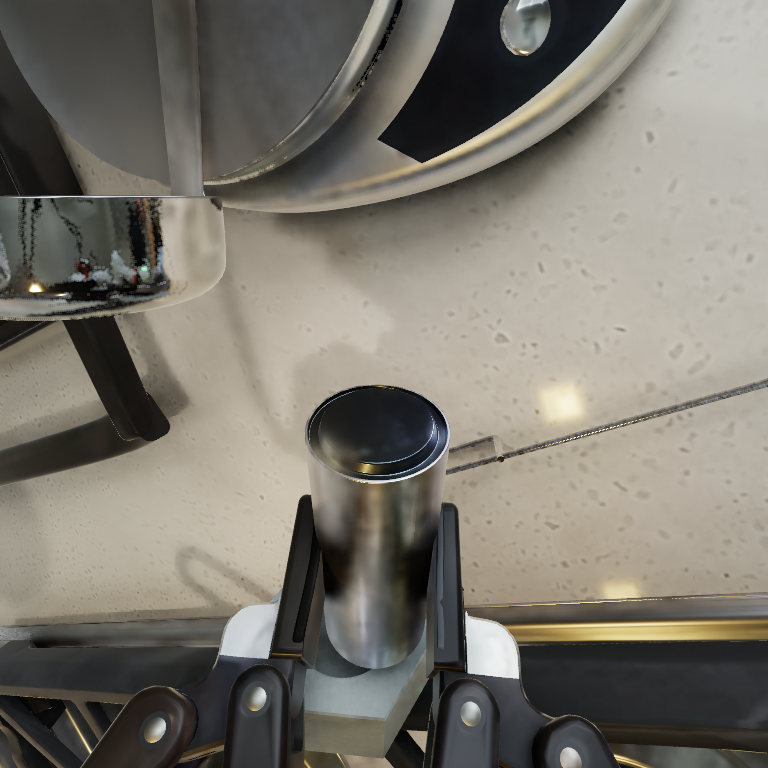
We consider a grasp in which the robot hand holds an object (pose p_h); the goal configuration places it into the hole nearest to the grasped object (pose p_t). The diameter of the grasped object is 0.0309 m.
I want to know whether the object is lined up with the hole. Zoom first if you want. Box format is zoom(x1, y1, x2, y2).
zoom(200, 298, 670, 768)
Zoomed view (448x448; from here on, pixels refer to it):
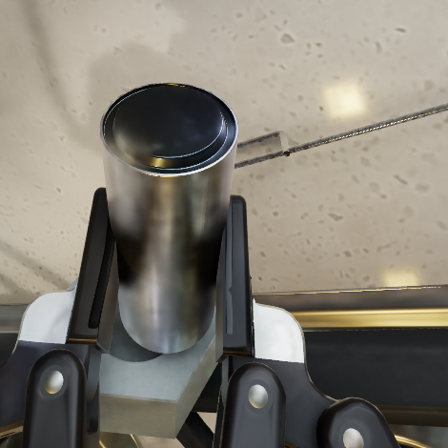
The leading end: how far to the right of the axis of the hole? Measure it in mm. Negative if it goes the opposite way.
9.4
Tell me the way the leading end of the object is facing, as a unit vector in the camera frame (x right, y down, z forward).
[-0.02, 0.80, 0.60]
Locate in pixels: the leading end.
(167, 302)
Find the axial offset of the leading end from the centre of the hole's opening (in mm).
5.4 mm
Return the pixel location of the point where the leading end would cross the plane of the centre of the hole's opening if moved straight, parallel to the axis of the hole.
(167, 311)
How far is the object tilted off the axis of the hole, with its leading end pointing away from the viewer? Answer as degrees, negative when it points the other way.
0.7
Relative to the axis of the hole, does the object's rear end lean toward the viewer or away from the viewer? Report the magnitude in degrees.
toward, 0.7°
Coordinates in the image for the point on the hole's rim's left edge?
(90, 313)
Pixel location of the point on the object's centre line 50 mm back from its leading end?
(168, 205)
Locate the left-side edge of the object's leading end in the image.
(119, 305)
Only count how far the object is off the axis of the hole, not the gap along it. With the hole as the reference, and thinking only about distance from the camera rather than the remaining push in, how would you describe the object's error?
Closer to the camera than the target
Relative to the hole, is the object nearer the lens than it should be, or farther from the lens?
Nearer
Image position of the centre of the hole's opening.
(138, 310)
